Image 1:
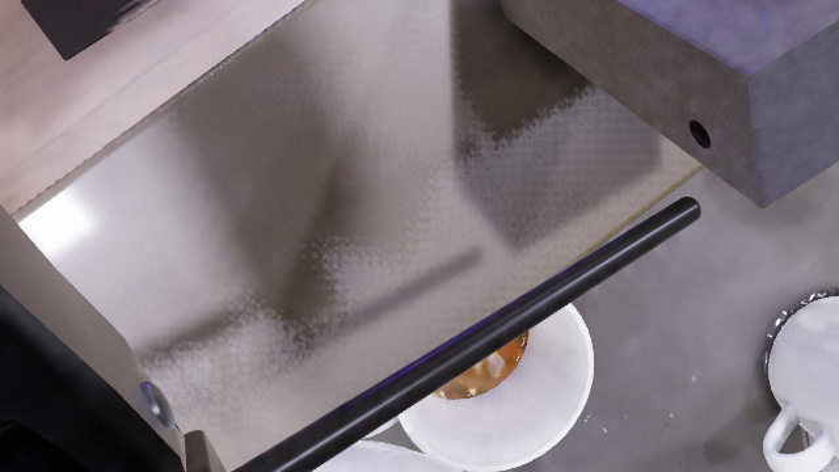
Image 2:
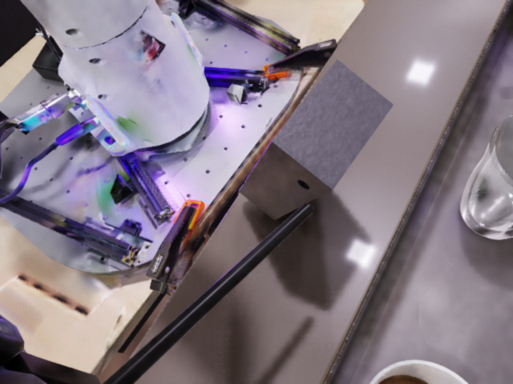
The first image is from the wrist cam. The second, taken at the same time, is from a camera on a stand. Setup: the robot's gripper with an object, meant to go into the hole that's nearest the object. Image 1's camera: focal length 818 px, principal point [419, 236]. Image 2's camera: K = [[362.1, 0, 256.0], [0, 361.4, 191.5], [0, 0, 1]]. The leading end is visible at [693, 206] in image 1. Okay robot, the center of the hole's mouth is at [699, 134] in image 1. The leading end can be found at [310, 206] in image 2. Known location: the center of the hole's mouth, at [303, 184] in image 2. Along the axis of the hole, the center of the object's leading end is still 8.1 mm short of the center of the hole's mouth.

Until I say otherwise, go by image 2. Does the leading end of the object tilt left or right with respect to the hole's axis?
Right
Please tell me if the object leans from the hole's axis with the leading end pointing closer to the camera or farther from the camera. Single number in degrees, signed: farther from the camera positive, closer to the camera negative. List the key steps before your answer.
If it were straight, the object would be seen about 71° from end-on
It's seen about 60° from end-on
Its tail end leans 71 - 60 = 11° closer to the camera, so its leading end points farther from the camera
So: 11
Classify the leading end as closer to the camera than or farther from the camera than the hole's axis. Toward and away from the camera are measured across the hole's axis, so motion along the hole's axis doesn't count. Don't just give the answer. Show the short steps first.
Image 2: leading end at [310, 206], hole at [303, 184]
Image 1: leading end at [693, 206], hole at [699, 134]
Let g be the gap along the axis, d the offset away from image 2's camera, and s the offset to the right in image 2
s ≈ 6.9 mm
In image 2 it looks 5.1 mm out along the axis: 0.93 g + 0.36 d - 0.01 s = 5.1
In image 1 it looks 9.7 mm across the axis (down is positive): -0.62 d + 0.79 s = 9.7
Solving: g = 8.2 mm, d = -6.9 mm
So: Closer
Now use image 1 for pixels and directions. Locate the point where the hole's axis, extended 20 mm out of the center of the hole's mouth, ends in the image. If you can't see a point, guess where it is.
[601, 194]
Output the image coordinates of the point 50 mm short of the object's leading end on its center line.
[452, 358]
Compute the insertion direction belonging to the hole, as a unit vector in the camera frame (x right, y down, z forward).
[0.85, -0.52, 0.06]
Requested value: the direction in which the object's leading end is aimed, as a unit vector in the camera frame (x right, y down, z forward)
[0.82, -0.46, 0.32]
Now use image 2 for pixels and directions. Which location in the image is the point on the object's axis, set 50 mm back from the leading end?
[206, 302]
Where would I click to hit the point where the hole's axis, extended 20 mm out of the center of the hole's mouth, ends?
[273, 224]
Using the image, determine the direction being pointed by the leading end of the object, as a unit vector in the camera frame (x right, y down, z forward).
[0.70, -0.57, 0.43]
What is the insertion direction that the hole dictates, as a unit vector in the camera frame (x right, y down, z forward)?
[0.60, -0.76, 0.27]
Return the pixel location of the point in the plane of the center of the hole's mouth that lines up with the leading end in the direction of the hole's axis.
[322, 190]
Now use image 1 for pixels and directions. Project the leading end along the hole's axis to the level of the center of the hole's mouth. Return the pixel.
[733, 181]
